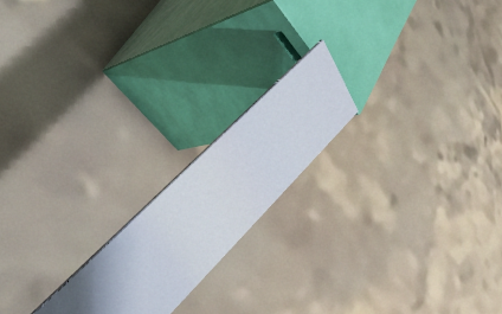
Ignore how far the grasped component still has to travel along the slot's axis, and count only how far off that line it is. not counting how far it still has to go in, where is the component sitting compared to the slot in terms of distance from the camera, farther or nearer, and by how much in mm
nearer, 7.8 mm

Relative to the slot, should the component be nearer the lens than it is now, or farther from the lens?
Farther

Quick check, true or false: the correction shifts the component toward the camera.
False

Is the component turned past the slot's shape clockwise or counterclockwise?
clockwise

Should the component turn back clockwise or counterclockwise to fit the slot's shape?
counterclockwise

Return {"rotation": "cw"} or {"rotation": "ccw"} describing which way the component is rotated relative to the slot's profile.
{"rotation": "cw"}

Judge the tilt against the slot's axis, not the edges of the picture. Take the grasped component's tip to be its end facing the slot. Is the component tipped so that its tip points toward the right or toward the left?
Its tip points toward the right.

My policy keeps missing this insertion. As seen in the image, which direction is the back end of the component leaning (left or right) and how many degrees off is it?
Left, 13 degrees

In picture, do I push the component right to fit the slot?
No

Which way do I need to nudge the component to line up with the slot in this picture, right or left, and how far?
Left, 8.8 mm
